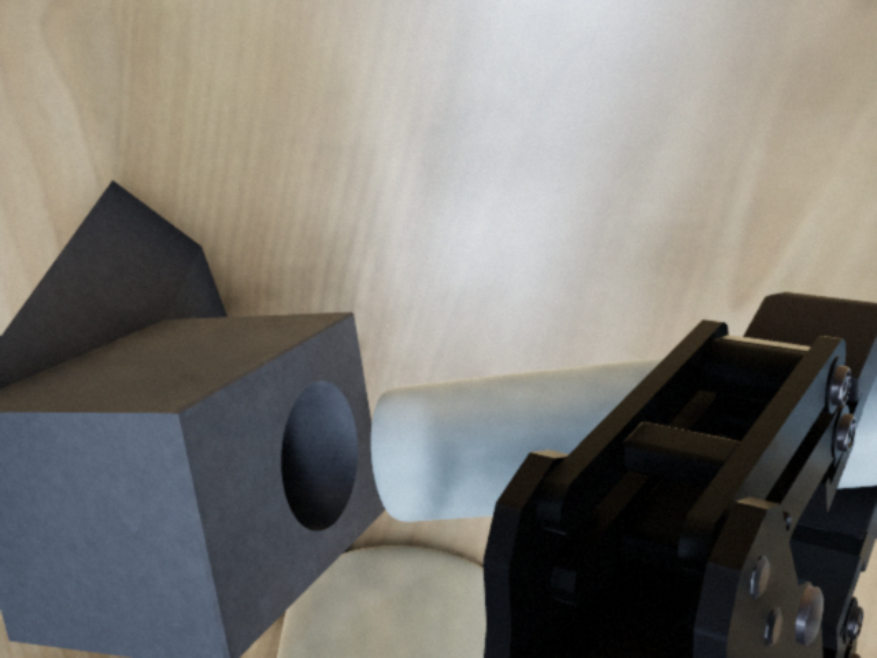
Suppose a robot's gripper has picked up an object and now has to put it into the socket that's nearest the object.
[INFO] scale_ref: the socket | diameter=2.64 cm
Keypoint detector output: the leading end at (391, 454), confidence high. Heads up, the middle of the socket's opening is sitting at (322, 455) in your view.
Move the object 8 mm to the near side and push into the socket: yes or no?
No. Tilt the object's rear end 6.4° toward the bottom of the picture and 6.9° to the near side, pivoting on its leading end. Then make that move, and push it straight in.
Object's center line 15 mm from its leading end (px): (471, 447)
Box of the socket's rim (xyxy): [281, 381, 357, 530]
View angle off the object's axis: 70.4°
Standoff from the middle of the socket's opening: 10 mm
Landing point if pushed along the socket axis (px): (345, 453)
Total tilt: 9.4°
